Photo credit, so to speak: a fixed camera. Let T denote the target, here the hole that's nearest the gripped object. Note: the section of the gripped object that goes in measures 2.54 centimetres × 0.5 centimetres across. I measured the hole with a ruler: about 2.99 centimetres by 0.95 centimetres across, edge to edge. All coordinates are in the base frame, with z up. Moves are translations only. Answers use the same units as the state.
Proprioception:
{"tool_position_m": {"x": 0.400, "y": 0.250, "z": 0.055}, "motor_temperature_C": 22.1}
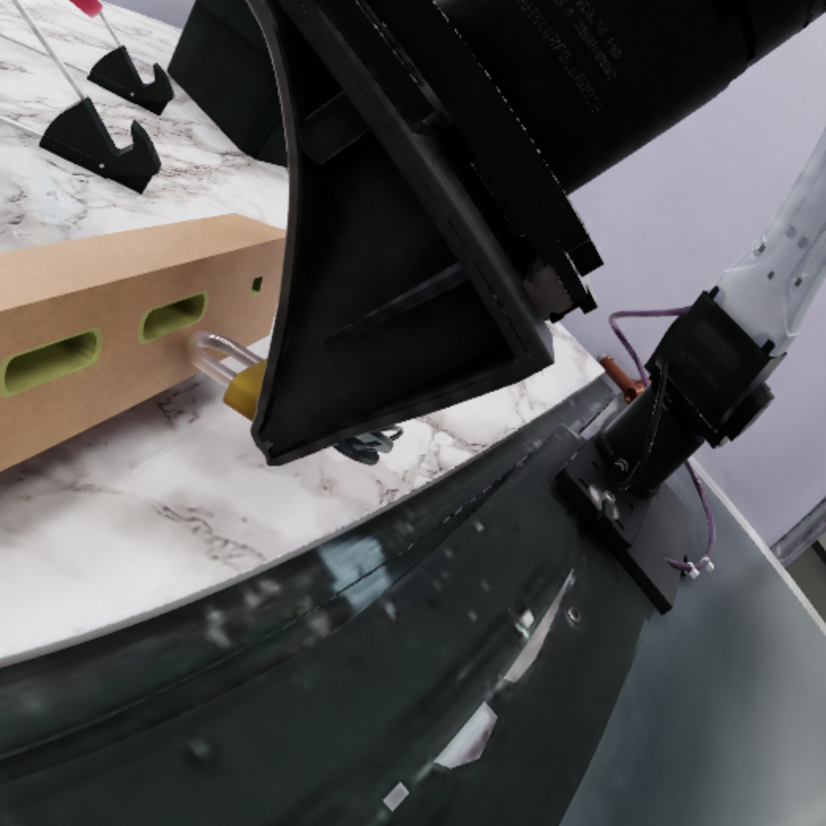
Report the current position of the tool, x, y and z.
{"x": 0.400, "y": 0.250, "z": 0.055}
